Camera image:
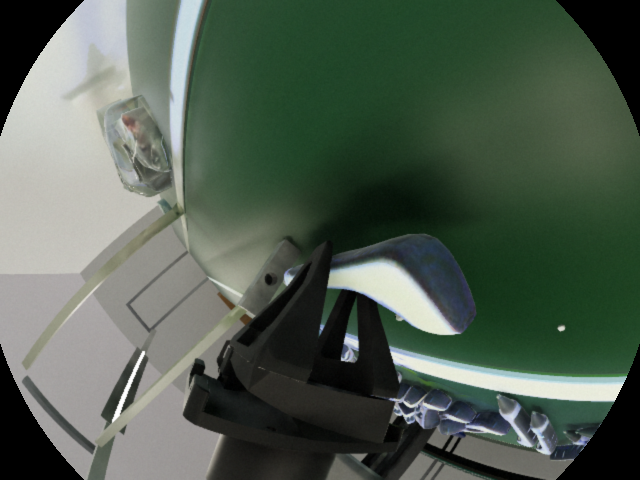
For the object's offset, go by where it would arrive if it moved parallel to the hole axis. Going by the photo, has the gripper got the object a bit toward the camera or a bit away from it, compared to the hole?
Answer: A bit away from the camera, 7.9 mm.

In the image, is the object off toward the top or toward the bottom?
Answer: Bottom

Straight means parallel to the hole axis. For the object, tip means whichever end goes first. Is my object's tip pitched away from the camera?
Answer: Yes.
